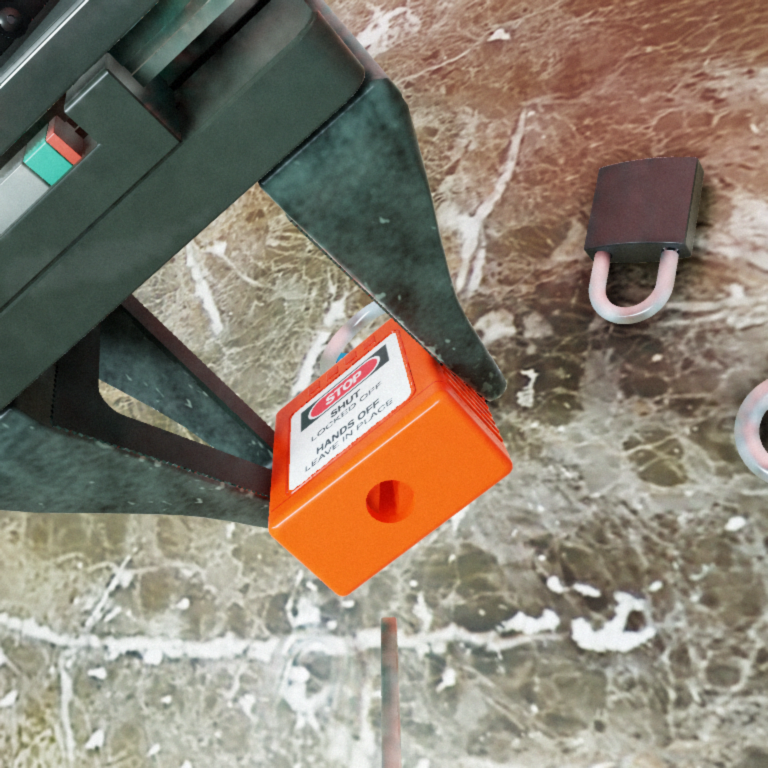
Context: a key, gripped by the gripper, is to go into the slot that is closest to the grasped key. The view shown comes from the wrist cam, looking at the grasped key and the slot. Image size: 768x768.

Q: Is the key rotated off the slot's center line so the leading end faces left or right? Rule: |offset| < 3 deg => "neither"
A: Right
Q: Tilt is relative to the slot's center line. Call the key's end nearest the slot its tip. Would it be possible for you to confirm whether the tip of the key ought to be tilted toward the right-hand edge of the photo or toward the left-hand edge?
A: It ought to be tilted toward the left-hand edge.
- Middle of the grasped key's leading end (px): [388, 624]
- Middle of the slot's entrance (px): [390, 501]
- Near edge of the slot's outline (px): [387, 480]
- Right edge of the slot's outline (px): [415, 497]
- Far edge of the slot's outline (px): [394, 522]
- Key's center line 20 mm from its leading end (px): [390, 739]
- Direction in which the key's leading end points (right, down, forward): [-0.01, -0.43, 0.90]
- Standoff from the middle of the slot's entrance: 28.3 mm
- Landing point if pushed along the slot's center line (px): [373, 514]
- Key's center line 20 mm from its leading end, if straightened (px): [404, 735]
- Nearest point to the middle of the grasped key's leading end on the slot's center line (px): [409, 609]
